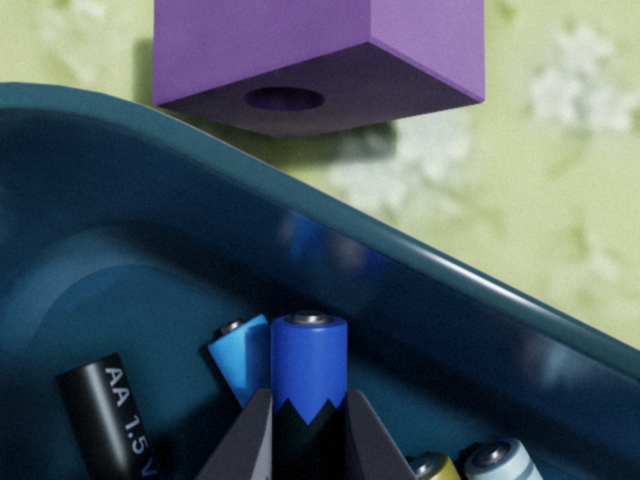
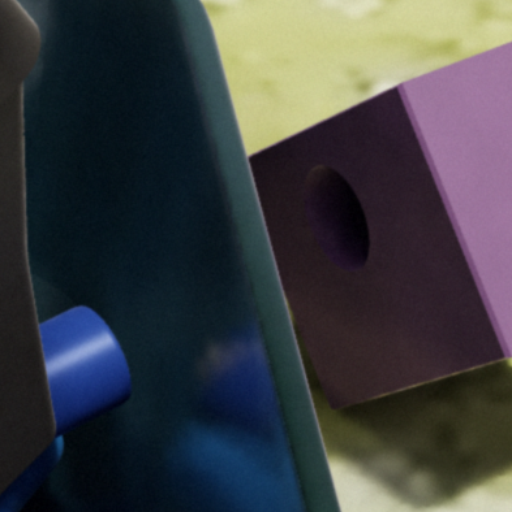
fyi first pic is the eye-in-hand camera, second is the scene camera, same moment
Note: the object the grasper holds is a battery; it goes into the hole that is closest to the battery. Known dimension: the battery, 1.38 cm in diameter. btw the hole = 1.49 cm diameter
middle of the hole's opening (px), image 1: (284, 100)
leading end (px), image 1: (309, 312)
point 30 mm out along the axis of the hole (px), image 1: (283, 265)
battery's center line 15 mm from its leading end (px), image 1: (308, 393)
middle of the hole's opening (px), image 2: (336, 218)
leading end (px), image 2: (113, 348)
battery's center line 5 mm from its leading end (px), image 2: (80, 364)
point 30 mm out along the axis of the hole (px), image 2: (148, 292)
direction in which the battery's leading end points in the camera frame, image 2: [0.83, -0.41, 0.39]
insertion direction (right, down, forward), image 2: [0.83, -0.33, 0.46]
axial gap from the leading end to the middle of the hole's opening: 38.4 mm
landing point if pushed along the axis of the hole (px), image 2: (356, 251)
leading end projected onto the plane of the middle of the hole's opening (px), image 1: (309, 104)
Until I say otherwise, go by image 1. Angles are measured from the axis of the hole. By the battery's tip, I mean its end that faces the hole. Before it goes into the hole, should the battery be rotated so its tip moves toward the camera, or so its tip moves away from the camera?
It should be rotated so its tip moves away from the camera.
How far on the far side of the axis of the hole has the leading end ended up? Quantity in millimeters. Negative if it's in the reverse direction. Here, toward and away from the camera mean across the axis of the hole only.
+2.6
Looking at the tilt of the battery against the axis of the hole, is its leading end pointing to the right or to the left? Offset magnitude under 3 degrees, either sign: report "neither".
neither
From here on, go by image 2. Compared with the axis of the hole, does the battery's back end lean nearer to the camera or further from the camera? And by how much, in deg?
4 degrees further
